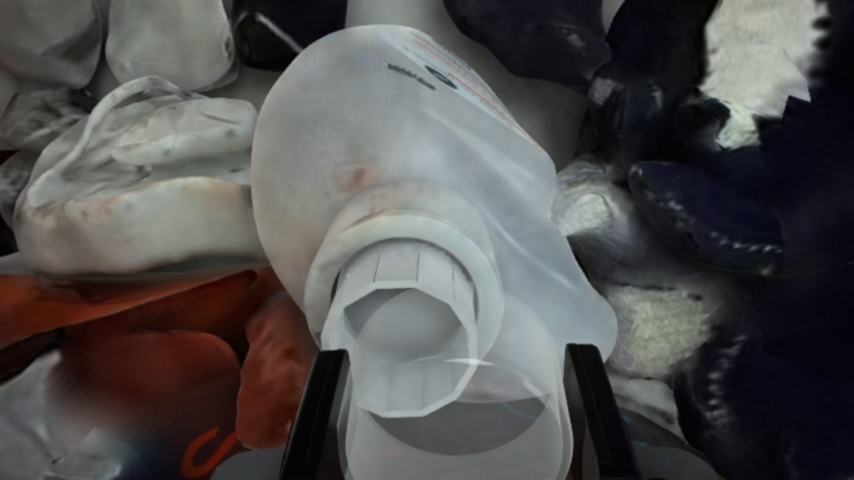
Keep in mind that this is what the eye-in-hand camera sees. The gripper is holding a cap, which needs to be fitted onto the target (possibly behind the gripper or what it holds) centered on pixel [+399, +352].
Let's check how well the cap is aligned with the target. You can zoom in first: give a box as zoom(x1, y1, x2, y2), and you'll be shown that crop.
zoom(200, 60, 620, 480)
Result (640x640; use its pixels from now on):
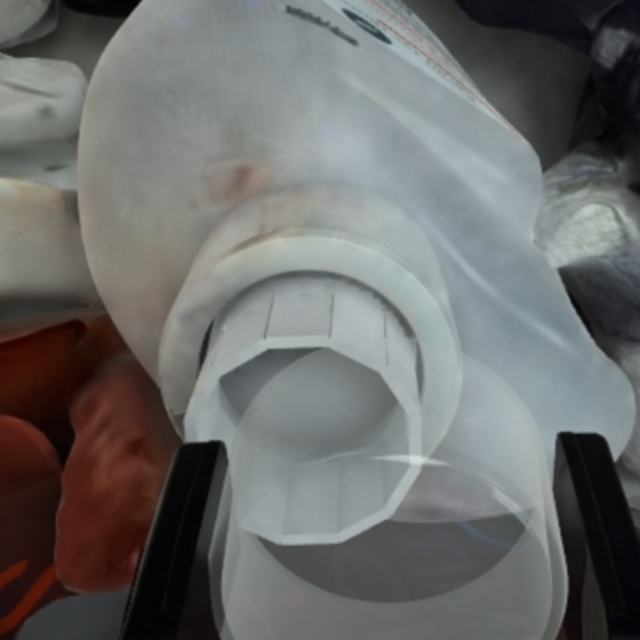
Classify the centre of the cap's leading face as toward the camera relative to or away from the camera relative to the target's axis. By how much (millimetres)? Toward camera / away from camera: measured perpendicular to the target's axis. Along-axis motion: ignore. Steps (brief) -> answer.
Leading end at (387, 479), target at (304, 445)
Gap along the axis ≈ 19.4 mm
Pushed straight on, it lands at (384, 415)
Its miss has a component of 31.8 px toward the camera
Scale that way ≈ 5.39 px/mm
Offset = 31.8 / 5.39 = 5.9 mm
So: Toward, 5.9 mm
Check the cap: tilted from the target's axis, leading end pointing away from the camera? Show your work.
If it were straight, the cap would be seen about 32° from end-on
It's seen about 34° from end-on
Its back end leans 34 - 32 = 2° away from the camera, so its leading end points toward the camera
So: No
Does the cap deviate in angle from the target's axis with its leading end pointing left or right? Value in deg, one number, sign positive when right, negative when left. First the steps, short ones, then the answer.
Leading end at (387, 479)
20 mm back along its center line: (387, 571)
If it were straight, that would be at (391, 565)
The difference has a component of 3.6 px left
At about 7.98 px/mm, that's 3.6 / 7.98 = 0.5 mm
Its back end leans asin(0.5 / 20) = 1° that way, so its leading end points right
So: +1
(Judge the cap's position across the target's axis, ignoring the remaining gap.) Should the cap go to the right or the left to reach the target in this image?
The left
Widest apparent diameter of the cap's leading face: 317 px
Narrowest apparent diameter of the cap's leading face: 269 px
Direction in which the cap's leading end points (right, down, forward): [0.04, -0.38, 0.93]
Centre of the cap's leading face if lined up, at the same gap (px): (297, 512)
